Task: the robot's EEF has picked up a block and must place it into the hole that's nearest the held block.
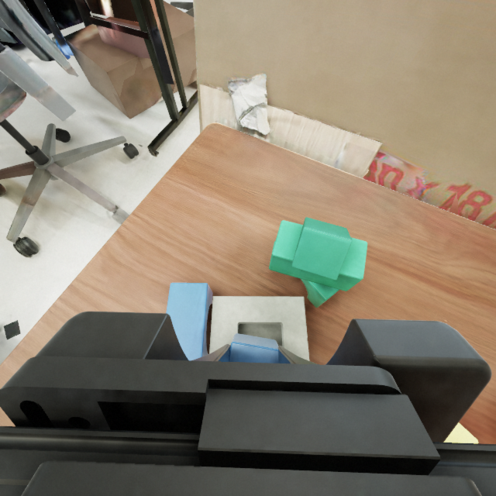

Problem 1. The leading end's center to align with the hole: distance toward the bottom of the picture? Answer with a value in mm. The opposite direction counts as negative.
-7.7
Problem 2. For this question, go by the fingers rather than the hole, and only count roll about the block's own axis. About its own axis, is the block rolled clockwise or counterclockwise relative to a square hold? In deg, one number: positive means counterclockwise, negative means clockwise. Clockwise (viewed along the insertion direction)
-8
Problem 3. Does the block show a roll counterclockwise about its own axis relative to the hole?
No
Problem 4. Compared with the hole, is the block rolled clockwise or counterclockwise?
Clockwise
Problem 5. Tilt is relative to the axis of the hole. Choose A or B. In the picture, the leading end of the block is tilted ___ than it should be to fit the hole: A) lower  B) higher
B
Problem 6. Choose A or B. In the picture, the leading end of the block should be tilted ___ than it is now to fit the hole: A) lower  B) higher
A
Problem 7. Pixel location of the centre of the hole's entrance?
(260, 346)
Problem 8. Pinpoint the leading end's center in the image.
(252, 358)
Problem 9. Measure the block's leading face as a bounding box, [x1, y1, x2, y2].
[227, 332, 276, 384]
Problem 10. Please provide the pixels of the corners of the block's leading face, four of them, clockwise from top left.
(234, 332), (276, 339), (270, 384), (227, 376)
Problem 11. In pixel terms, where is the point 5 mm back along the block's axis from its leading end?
(252, 360)
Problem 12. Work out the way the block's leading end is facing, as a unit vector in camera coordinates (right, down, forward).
[0.02, 0.16, 0.99]
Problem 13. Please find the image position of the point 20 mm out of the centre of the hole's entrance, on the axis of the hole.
(261, 344)
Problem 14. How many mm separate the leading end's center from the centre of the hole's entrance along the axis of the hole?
Unclear when looking along the axis: roughly 1 to 21 mm. A side view would settle it.
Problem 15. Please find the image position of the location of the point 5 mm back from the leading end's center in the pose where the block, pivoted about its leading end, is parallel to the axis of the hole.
(252, 358)
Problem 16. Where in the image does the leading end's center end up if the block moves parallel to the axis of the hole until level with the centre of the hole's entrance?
(252, 358)
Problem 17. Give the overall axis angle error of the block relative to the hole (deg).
15°
